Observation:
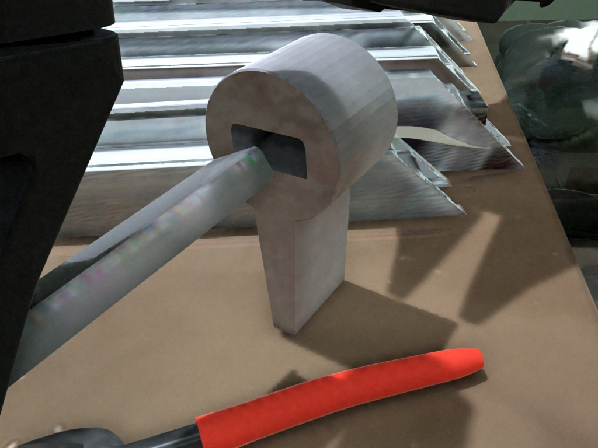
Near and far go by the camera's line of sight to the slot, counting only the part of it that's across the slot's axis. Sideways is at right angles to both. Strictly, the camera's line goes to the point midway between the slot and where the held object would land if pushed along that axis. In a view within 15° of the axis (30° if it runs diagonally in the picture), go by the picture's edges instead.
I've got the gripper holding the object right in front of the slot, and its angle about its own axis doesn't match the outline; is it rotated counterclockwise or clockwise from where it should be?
It's rotated 28° counterclockwise from where it should be.

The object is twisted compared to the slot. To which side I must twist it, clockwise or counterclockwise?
Clockwise

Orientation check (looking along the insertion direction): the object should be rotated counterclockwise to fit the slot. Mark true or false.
False

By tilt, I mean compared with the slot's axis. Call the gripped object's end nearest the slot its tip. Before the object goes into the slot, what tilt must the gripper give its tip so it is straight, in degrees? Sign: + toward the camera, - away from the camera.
-7°
